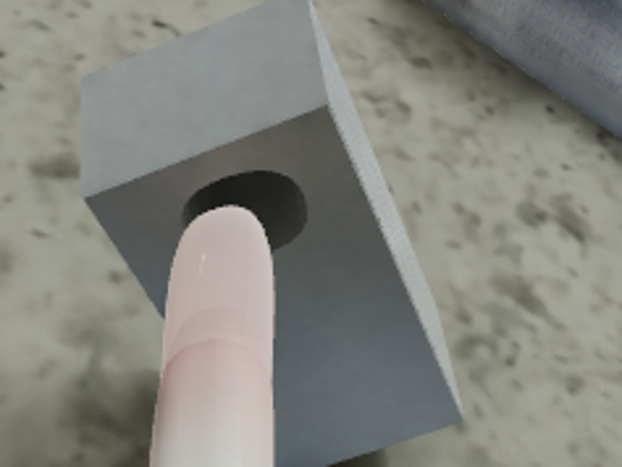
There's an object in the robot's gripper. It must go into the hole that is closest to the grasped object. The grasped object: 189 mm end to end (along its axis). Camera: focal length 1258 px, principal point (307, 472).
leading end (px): (224, 222)
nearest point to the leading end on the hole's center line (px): (245, 220)
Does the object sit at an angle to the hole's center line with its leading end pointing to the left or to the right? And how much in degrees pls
5° right
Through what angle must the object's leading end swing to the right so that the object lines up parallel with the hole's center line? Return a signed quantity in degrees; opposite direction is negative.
-5
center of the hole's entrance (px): (245, 216)
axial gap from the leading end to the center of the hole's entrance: 0.7 mm
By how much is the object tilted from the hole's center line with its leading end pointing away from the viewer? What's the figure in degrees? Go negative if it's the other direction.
5
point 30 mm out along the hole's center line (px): (267, 402)
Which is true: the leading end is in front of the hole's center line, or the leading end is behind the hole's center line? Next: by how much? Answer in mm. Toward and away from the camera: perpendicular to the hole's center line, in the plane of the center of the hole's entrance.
0.0 mm
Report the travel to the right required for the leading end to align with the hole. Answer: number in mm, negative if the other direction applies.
2.5
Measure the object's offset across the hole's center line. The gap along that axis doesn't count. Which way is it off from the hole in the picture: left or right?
Left
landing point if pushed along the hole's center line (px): (224, 219)
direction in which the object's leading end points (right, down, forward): [-0.01, -0.72, 0.69]
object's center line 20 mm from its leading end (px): (218, 331)
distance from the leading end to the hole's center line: 2.5 mm
